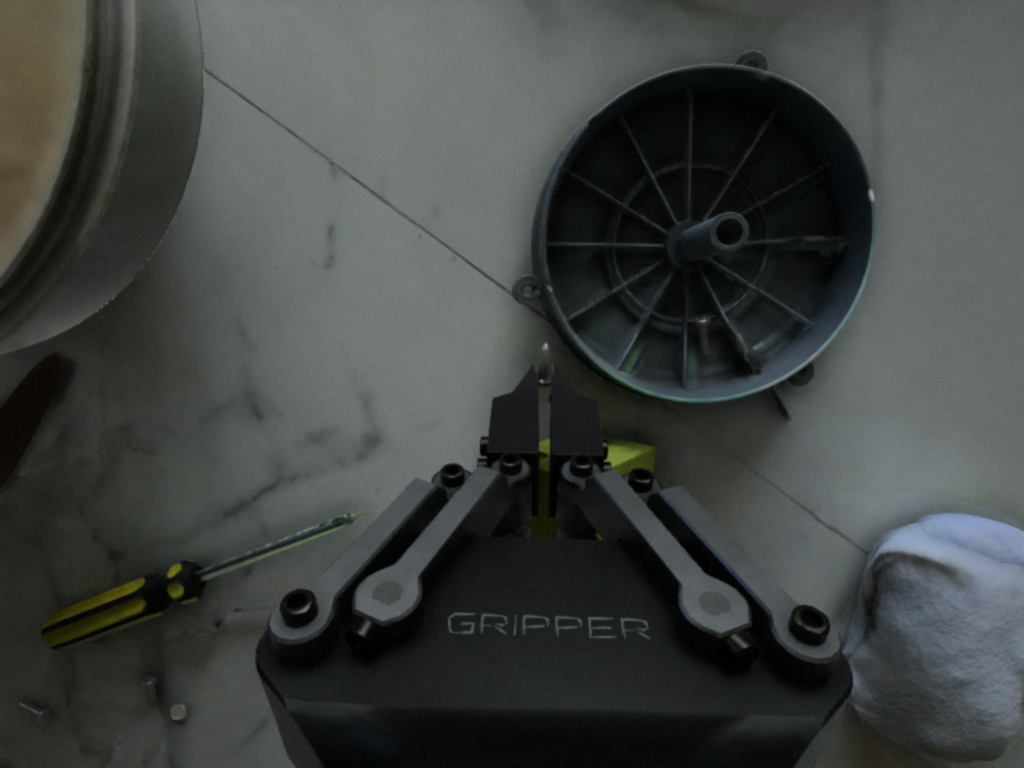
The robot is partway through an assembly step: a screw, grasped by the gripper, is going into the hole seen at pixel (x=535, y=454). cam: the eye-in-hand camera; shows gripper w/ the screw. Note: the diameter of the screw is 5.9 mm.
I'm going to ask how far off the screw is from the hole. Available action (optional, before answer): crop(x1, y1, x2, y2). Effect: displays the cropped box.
crop(470, 310, 640, 480)
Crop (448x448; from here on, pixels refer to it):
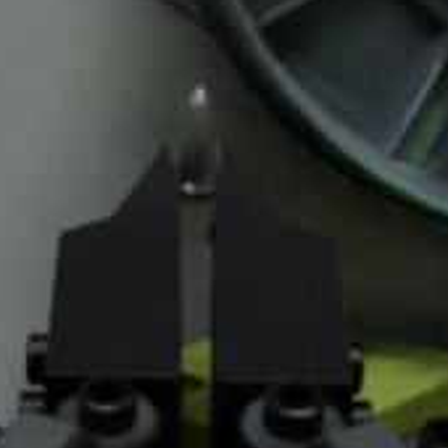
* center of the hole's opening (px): [173, 381]
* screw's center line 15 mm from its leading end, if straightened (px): [196, 86]
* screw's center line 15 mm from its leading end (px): [201, 86]
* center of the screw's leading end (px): [188, 204]
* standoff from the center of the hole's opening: 21.0 mm
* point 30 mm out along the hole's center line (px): [190, 141]
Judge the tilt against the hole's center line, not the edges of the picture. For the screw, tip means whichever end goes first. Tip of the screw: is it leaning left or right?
Left.
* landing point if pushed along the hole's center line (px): [176, 363]
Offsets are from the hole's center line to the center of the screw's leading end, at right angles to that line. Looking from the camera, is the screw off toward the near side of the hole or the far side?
Far side
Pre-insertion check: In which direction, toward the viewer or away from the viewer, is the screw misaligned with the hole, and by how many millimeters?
Away from the viewer, 8.1 mm
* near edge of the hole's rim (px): [172, 391]
